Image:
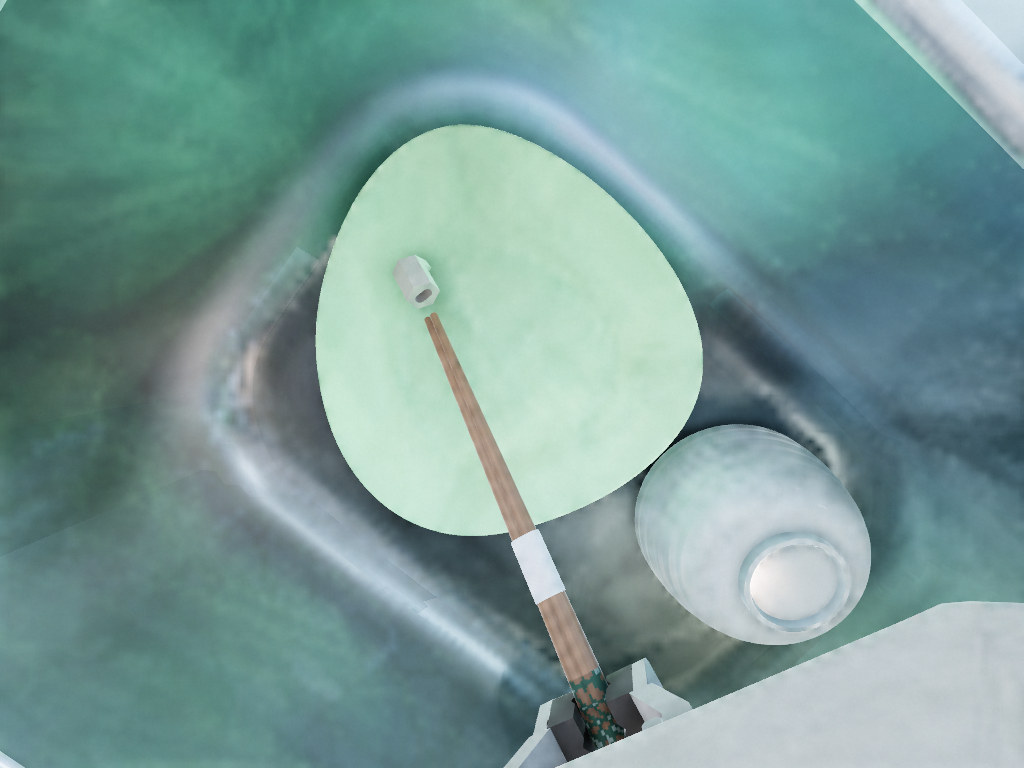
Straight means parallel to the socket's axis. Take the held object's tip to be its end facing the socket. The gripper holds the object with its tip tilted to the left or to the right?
The tip is tilted to the right.

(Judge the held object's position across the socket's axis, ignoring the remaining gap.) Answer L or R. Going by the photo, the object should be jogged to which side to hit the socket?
R

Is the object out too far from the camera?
No

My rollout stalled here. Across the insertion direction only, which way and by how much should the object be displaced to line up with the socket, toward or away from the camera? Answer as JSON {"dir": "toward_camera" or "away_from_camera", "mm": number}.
{"dir": "away_from_camera", "mm": 4}

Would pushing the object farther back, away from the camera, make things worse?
No
